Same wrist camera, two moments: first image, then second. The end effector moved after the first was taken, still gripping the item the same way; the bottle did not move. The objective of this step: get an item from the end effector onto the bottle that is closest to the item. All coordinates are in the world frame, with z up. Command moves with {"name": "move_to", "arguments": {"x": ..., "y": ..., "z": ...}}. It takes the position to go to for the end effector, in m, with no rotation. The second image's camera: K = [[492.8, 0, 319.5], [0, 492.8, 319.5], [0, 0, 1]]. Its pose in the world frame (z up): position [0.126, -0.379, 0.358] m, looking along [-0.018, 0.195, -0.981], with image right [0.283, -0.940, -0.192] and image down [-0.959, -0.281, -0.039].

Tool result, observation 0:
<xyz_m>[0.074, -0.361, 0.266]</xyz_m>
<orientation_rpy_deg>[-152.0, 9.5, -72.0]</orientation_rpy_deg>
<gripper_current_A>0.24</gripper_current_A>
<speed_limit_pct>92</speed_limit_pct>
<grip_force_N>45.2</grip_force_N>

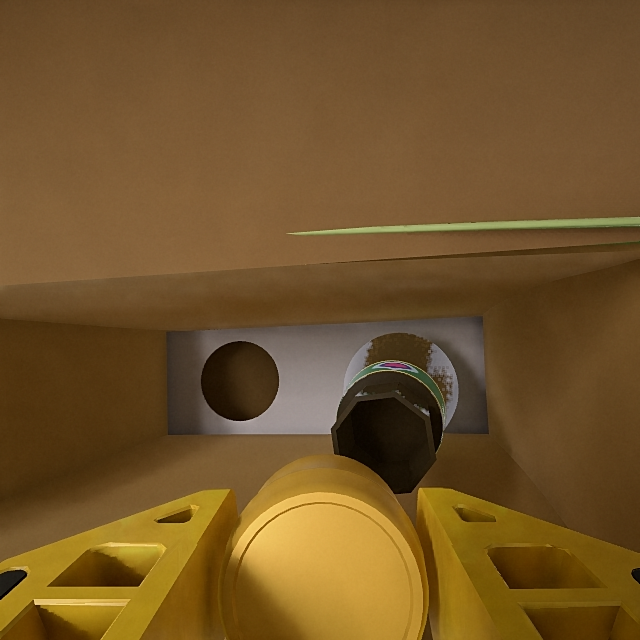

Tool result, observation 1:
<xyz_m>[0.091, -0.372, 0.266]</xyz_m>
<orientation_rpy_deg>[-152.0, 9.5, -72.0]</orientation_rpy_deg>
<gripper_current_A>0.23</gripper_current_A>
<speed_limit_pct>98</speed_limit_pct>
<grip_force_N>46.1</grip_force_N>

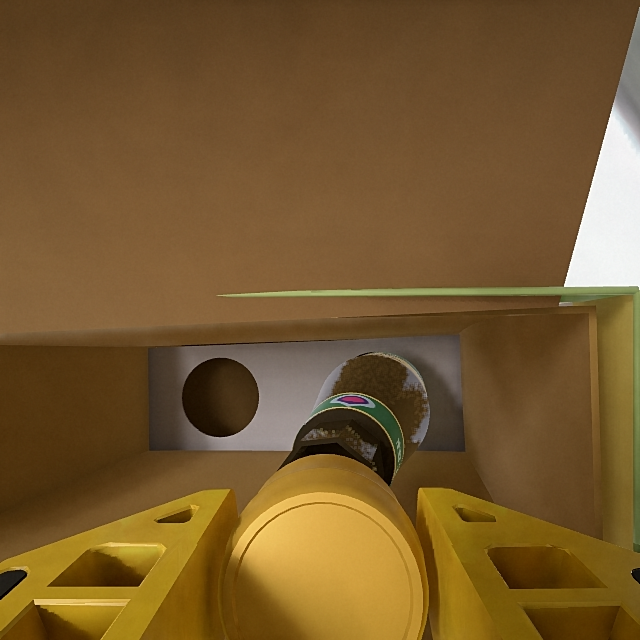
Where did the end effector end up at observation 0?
[0.074, -0.361, 0.266]

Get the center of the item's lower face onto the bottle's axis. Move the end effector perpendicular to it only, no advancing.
{"name": "move_to", "arguments": {"x": 0.092, "y": -0.367, "z": 0.266}}
